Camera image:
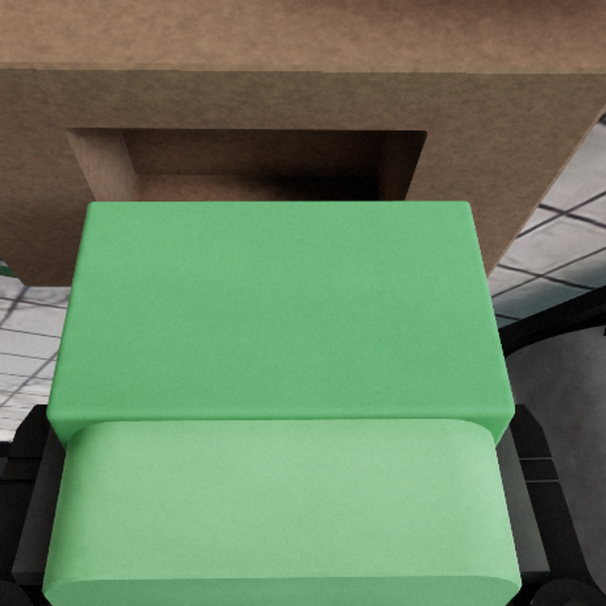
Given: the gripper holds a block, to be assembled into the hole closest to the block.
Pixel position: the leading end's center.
(278, 305)

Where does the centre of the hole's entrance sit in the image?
(251, 211)

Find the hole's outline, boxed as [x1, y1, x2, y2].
[62, 127, 428, 268]

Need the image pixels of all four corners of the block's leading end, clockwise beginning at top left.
(86, 199), (470, 199), (415, 380), (139, 382)

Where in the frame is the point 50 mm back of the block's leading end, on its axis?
(281, 581)

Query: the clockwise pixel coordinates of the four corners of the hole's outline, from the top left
(62, 127), (428, 130), (381, 268), (126, 267)

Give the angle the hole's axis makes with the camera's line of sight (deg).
63°

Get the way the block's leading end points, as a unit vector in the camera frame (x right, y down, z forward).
[-0.01, -0.77, 0.63]

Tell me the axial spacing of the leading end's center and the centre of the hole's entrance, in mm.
26.3 mm

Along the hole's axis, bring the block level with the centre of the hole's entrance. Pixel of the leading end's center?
(279, 186)

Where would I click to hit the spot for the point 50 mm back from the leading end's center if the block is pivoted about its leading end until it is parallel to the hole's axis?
(277, 591)

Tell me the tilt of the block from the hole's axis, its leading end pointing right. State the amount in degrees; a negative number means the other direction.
0

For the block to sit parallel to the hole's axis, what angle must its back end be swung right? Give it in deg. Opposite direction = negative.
0

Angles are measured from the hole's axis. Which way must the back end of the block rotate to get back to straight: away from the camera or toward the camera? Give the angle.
Away from the camera, 14°

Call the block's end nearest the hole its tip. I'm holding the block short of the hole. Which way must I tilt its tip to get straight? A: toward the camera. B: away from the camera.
A

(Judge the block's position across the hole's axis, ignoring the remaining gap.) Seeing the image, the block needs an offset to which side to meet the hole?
The left

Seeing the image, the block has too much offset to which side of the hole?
The right

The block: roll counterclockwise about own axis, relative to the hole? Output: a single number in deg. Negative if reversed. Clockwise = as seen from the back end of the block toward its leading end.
0

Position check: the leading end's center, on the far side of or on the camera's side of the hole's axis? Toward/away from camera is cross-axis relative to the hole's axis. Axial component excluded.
camera's side

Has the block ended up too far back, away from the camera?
No
